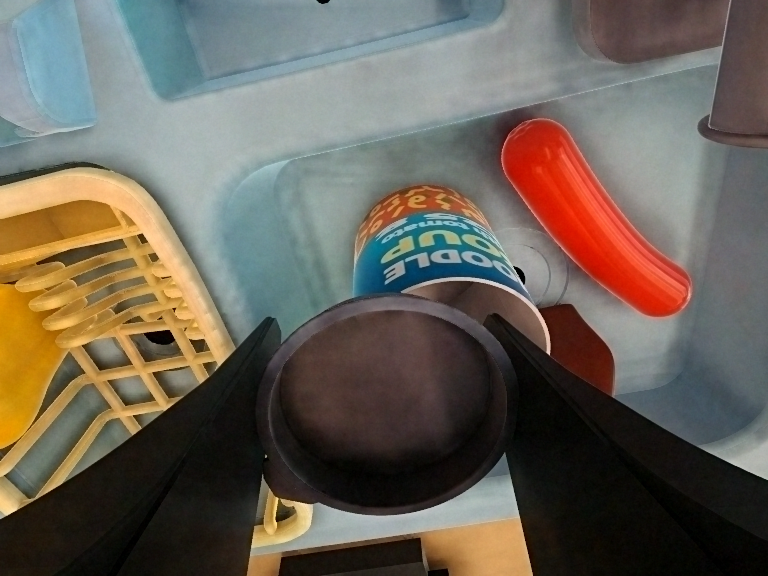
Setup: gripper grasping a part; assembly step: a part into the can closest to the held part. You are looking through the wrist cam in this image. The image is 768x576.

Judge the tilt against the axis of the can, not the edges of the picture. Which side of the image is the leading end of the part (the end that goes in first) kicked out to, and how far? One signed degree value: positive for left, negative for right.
3°
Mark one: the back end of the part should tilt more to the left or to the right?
left
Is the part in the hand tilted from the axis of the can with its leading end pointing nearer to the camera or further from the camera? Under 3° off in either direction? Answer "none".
further
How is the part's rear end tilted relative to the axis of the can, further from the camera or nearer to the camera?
nearer
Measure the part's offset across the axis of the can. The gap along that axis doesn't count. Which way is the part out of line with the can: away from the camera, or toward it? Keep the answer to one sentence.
It is out of line toward the camera.
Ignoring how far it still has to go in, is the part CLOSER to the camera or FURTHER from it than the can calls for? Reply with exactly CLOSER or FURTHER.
CLOSER
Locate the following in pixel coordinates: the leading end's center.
[386, 391]
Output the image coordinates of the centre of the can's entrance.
[449, 363]
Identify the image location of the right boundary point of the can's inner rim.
[547, 350]
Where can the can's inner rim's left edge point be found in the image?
[354, 376]
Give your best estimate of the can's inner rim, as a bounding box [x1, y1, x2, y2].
[353, 280, 546, 430]
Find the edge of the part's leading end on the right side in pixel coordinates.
[492, 373]
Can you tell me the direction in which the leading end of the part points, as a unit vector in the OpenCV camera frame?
[-0.05, -0.38, 0.92]
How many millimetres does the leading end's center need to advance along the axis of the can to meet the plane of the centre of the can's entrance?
15.0 mm
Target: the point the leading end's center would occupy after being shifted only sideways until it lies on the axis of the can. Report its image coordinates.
[458, 399]
